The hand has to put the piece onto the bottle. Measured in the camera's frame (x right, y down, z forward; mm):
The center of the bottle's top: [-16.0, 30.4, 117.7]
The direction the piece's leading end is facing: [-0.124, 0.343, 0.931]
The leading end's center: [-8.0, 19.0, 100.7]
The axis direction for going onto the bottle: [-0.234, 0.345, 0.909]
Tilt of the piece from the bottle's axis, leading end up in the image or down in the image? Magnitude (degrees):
1° up
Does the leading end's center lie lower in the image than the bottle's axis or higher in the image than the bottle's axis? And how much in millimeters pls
4.7 mm higher
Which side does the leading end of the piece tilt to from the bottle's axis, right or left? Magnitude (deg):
6° right
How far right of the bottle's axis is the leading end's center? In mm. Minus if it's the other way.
3.1
